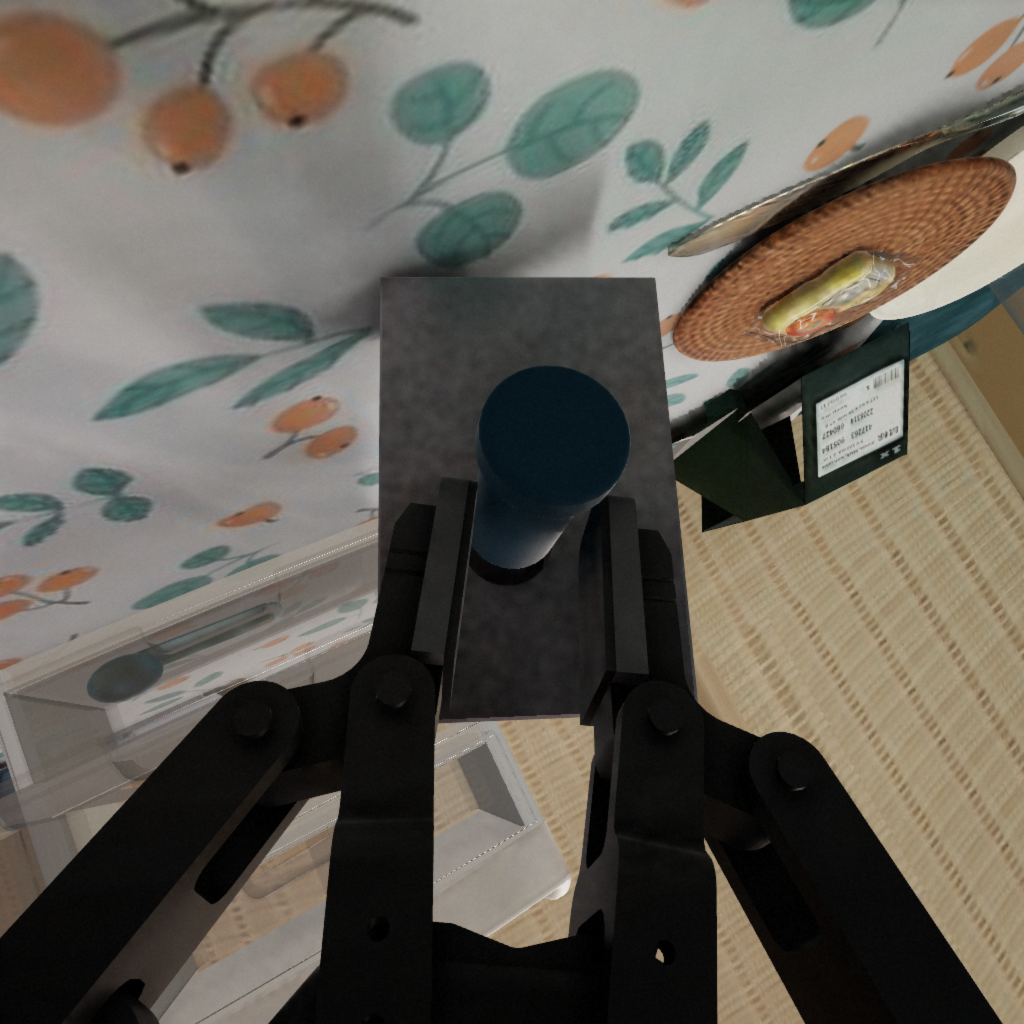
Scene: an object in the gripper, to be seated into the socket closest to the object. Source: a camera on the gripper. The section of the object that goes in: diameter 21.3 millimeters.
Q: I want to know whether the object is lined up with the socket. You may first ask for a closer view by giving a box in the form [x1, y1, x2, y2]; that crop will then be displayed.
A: [410, 400, 630, 620]
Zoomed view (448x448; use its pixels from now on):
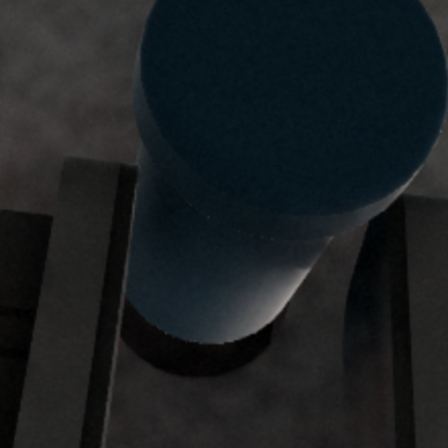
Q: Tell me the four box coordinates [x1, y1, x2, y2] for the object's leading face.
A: [112, 167, 297, 344]
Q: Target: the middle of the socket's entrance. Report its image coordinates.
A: [197, 285]
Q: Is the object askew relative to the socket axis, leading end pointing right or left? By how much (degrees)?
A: left, 6°
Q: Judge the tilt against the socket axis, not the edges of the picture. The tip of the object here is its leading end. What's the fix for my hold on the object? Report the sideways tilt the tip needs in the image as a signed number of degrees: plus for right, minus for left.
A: 6°
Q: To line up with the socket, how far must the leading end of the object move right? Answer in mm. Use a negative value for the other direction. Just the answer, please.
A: -0.1
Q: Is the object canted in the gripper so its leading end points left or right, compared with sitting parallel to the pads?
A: left
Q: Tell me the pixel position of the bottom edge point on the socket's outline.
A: [197, 377]
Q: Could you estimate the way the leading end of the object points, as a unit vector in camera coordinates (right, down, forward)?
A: [-0.17, 0.35, 0.92]
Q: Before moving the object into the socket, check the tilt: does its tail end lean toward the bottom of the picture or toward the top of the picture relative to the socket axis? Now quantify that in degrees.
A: up, 6°
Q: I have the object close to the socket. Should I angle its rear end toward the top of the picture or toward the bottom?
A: Bottom
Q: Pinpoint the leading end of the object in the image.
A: [205, 254]
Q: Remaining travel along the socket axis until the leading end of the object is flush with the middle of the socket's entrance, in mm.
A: Can't tell exactly from nearly end-on: probably 11 to 30 mm. A side view would settle it.
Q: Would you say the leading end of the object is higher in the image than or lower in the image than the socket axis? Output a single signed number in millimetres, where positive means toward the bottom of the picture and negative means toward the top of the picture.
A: -0.3
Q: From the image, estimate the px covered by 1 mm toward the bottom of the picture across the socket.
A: 7.9
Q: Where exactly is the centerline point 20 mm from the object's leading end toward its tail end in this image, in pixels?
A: [238, 187]
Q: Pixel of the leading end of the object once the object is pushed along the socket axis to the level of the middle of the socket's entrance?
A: [198, 282]
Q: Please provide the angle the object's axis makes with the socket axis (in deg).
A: 9°
